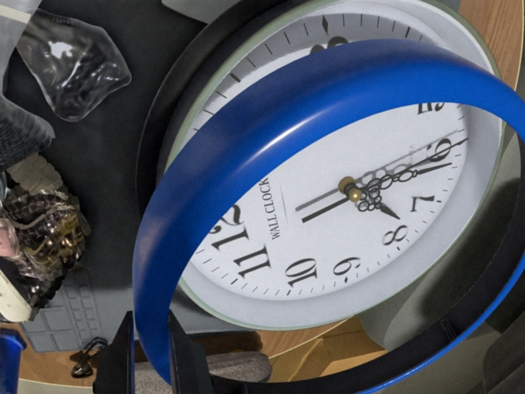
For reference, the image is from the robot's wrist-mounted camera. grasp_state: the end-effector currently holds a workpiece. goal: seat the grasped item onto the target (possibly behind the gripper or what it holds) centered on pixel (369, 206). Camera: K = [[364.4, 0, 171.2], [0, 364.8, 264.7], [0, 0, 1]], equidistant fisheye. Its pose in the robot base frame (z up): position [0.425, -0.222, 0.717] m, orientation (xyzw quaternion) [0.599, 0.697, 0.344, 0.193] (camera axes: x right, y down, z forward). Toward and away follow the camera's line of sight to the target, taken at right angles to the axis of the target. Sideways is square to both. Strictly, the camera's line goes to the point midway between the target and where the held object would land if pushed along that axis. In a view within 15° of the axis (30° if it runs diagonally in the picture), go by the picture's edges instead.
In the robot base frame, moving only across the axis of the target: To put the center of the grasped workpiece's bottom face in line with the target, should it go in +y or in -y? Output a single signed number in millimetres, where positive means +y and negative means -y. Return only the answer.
-3
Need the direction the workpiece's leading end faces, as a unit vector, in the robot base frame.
[0.01, 0.08, -1.00]
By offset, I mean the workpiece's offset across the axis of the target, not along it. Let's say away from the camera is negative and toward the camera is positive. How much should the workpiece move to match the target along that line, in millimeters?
+19 mm
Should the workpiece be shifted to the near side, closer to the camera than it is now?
Yes
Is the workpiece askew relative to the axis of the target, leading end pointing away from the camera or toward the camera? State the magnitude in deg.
away, 4 degrees
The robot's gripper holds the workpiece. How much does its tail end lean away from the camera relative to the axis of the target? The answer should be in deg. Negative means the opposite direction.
-4
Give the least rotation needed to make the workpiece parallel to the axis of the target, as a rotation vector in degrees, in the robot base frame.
[-4, 1, 0]
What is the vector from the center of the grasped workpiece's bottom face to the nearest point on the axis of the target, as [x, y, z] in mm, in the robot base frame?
[-31.4, -3.3, 0.0]
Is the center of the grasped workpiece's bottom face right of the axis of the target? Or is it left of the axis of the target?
left
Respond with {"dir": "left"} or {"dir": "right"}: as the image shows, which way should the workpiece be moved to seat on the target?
{"dir": "right"}
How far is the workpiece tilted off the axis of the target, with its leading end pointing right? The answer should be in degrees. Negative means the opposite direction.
2
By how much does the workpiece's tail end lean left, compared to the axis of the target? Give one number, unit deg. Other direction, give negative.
2
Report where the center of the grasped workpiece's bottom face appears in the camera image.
(360, 271)
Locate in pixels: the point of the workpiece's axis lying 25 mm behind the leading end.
(379, 306)
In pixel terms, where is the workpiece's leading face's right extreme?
(521, 145)
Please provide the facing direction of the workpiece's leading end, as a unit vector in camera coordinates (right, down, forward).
[-0.07, -0.69, 0.72]
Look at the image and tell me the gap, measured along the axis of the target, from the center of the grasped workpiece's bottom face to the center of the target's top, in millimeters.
17 mm
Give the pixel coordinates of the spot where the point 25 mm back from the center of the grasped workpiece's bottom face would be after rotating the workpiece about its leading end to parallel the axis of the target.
(381, 307)
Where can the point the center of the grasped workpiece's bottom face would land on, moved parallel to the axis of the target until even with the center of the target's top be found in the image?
(347, 250)
